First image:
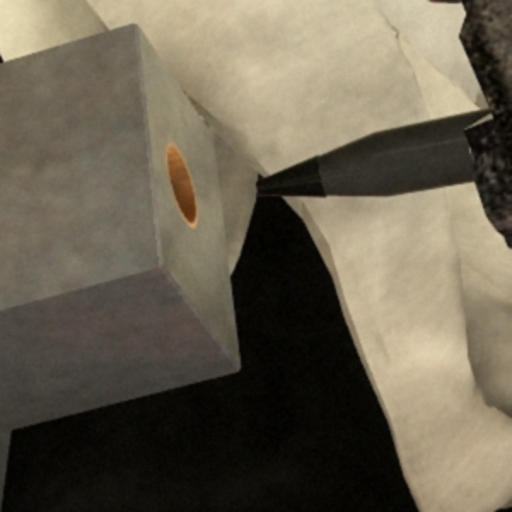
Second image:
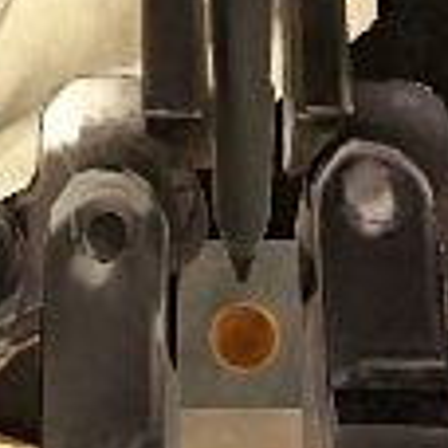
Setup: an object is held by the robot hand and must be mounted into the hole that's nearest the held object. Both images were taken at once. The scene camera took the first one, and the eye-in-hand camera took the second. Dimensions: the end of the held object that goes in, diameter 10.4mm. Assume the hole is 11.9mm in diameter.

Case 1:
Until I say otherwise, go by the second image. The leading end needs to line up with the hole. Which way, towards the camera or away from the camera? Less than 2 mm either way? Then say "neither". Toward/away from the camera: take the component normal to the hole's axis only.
towards
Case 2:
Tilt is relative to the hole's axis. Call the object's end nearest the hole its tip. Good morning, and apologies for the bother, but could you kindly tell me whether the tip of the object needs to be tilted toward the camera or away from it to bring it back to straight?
Away
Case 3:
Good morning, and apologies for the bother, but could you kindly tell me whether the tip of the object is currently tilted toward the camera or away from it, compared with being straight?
Toward
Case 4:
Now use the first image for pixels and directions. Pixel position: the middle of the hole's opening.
[181, 184]
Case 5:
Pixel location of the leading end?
[257, 188]
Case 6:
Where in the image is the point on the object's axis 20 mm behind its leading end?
[388, 163]
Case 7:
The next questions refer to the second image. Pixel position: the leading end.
[242, 278]
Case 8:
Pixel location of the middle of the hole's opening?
[244, 336]
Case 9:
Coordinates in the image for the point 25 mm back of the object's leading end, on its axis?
[242, 190]
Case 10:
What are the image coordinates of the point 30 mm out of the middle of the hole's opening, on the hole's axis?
[244, 257]
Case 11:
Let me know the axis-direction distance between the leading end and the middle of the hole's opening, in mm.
9.7
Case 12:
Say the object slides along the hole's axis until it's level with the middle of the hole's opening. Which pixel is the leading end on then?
[242, 302]
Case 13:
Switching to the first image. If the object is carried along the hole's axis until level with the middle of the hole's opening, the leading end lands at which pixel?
[197, 205]
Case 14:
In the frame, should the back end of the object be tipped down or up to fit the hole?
up
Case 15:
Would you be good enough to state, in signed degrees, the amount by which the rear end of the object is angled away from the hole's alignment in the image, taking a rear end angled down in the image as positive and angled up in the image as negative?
+5°
